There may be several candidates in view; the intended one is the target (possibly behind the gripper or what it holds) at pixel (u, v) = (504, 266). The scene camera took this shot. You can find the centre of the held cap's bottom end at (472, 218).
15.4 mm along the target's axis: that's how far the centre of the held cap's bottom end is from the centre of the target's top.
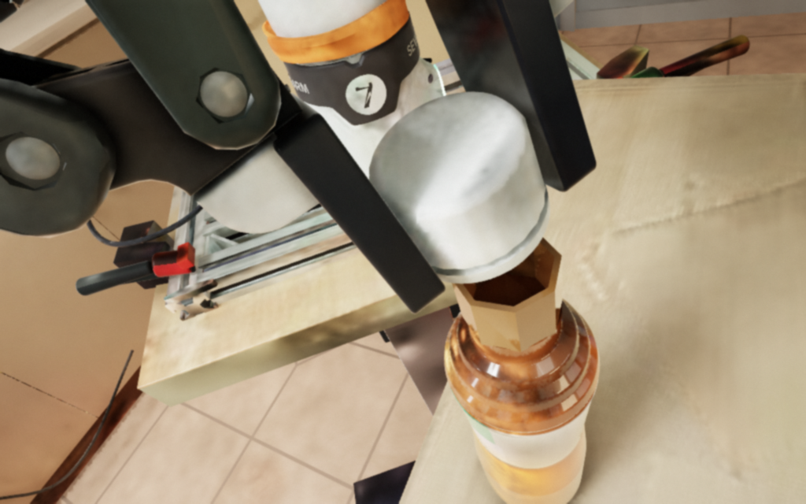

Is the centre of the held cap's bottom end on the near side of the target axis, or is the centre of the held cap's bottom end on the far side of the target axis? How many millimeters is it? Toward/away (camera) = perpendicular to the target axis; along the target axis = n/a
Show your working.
Lower end at (472, 218), target at (504, 266)
Gap along the axis ≈ 15.4 mm
Pushed straight on, it lands at (482, 266)
Its miss has a component of 3.9 px to the far side
Scale that way ≈ 3.52 px/mm
Offset = 3.9 / 3.52 = 1.1 mm
=> 1.1 mm to the far side

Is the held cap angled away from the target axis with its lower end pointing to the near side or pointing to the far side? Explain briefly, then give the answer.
If it were straight, the held cap would be seen about 46° from end-on
It's seen about 39° from end-on
Its top leans 46 - 39 = 7° to the near side, so its lower end points to the far side
=> far side

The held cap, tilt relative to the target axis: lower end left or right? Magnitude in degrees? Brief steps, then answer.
Lower end at (472, 218)
20 mm back along its center line: (440, 147)
If it were straight, that would be at (453, 133)
The difference has a component of 15.8 px left
At about 6.16 px/mm, that's 15.8 / 6.16 = 2.6 mm
Its top leans asin(2.6 / 20) = 7° that way, so its lower end points right
=> 7 deg right

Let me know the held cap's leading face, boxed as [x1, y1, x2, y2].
[403, 160, 550, 284]

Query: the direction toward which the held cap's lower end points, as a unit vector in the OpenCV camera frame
[0.39, 0.52, 0.77]

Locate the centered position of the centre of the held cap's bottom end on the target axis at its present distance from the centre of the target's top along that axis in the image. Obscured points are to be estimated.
(496, 217)
